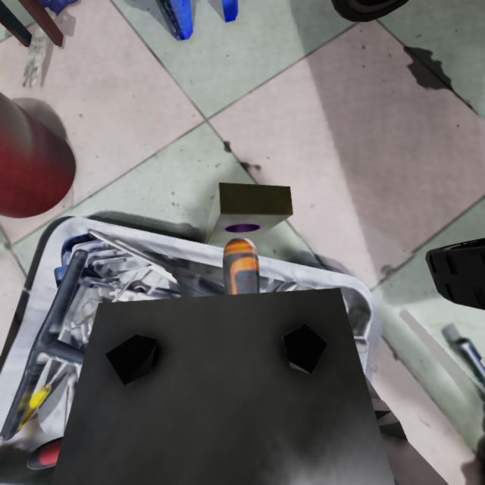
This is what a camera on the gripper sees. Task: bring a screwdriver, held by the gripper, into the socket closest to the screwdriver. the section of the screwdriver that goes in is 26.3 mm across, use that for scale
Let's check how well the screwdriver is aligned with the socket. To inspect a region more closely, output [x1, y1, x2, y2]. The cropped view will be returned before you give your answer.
[190, 210, 300, 320]
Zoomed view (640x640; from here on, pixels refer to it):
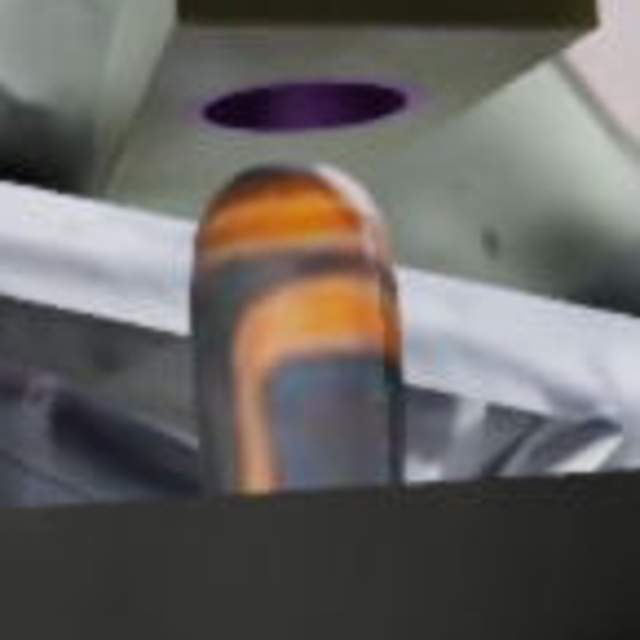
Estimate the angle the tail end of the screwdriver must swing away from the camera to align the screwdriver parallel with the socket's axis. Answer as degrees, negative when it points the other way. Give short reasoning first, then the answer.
If it were straight, the screwdriver would be seen about 80° from end-on
It's seen about 74° from end-on
Its tail end leans 80 - 74 = 6° nearer to the camera, so its leading end points further from the camera
Answer: 6
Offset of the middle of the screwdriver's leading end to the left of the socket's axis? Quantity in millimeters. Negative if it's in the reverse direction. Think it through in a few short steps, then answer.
Leading end at x=286, y=169, socket at x=305, y=108
Gap along the axis ≈ 8.3 mm
Pushed straight in, it lands at x=282, y=110
Its miss has a component of 22.5 px to the left
Scale that way ≈ 7.21 px/mm
Offset = 22.5 / 7.21 = 3.1 mm
Answer: 3.1
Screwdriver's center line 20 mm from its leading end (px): x=294, y=313
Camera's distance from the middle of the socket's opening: 16.0 cm
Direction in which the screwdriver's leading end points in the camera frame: [-0.06, -0.96, 0.26]
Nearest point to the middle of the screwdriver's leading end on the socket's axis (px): x=308, y=167
